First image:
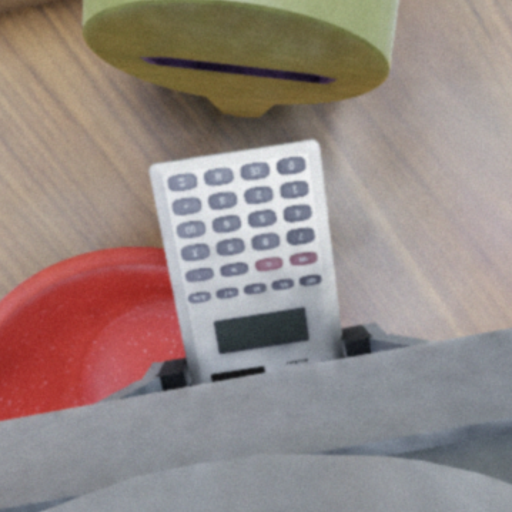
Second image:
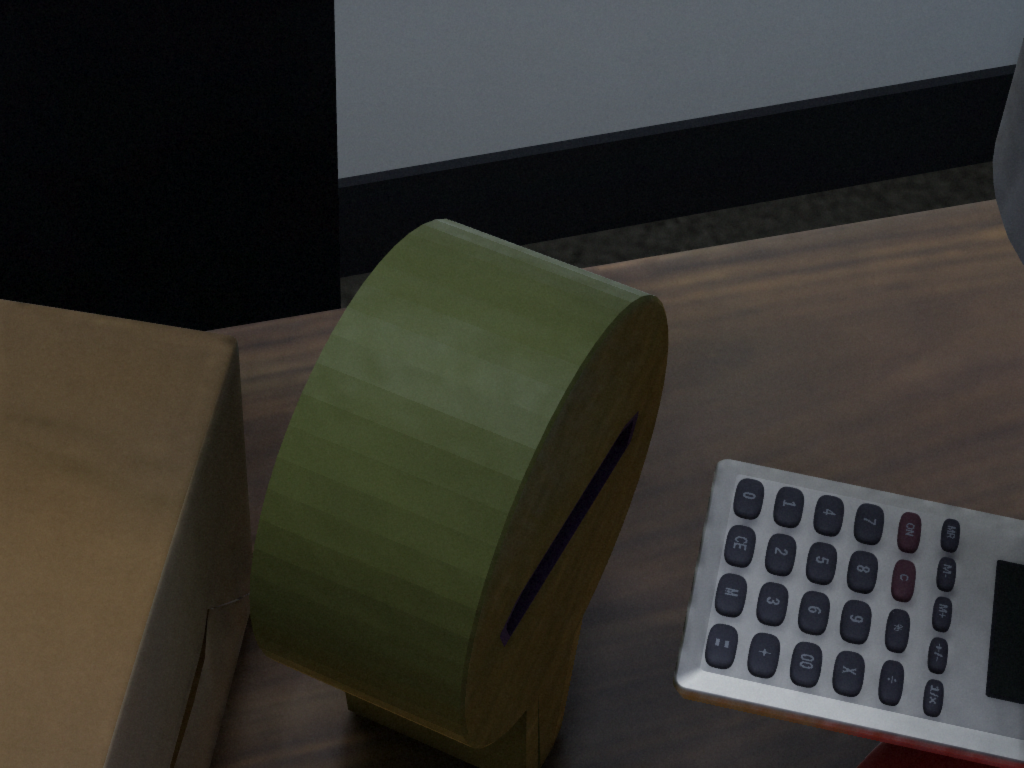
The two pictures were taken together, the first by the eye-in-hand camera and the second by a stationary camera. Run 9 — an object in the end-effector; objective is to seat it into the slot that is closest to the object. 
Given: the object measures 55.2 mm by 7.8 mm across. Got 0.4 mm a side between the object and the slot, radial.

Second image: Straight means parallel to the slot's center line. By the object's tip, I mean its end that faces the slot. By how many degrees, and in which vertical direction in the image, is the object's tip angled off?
10° down

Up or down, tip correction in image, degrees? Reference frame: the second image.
Up 10°

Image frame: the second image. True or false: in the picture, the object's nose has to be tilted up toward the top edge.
True

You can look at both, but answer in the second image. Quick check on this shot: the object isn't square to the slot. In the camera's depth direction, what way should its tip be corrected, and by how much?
Away from the camera, 10°

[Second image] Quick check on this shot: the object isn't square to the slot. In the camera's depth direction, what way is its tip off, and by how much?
Toward the camera, 10°

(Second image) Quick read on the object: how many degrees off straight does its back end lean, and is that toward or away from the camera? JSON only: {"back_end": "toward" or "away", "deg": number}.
{"back_end": "away", "deg": 10}
